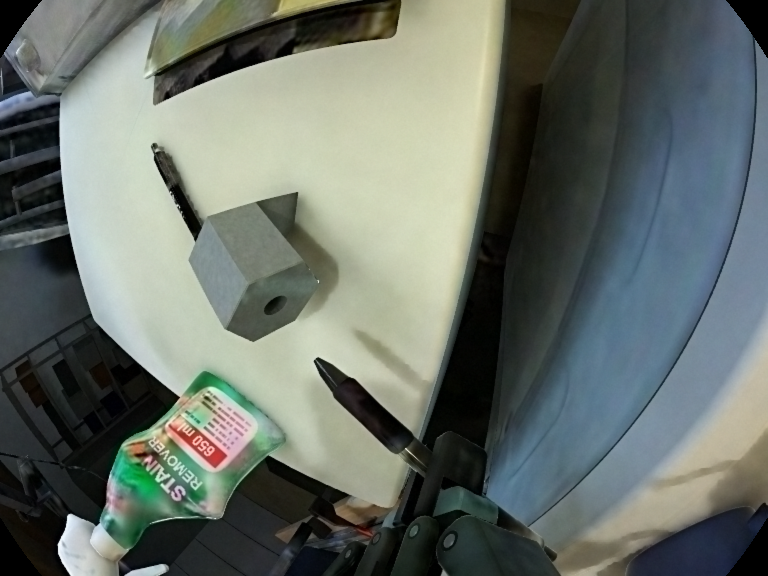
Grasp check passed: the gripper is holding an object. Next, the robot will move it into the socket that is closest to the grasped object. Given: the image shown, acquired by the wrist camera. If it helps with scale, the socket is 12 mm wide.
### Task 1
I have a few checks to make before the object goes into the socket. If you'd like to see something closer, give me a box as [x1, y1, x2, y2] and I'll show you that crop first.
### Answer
[150, 220, 380, 450]
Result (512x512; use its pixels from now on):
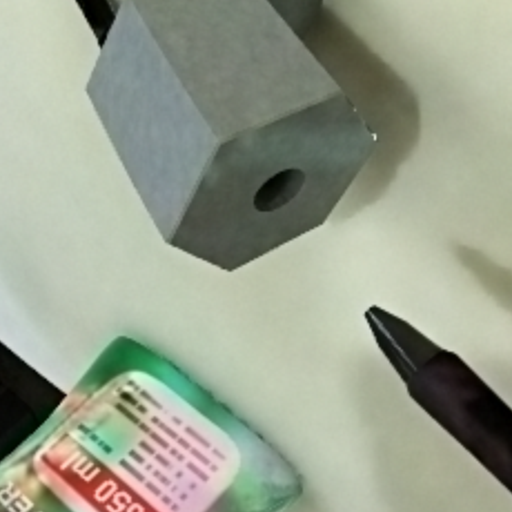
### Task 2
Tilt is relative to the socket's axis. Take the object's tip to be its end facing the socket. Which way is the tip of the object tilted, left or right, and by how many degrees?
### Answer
Left, 4.7 degrees
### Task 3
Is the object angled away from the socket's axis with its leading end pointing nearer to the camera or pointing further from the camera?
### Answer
Nearer
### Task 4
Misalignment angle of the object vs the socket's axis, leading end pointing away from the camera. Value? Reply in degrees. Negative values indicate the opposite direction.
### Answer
-4.2
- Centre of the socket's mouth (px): [279, 190]
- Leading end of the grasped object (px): [369, 309]
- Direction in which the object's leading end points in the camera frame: [-0.72, -0.66, 0.23]
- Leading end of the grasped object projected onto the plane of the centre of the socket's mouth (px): [279, 190]
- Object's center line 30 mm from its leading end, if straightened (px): [478, 440]
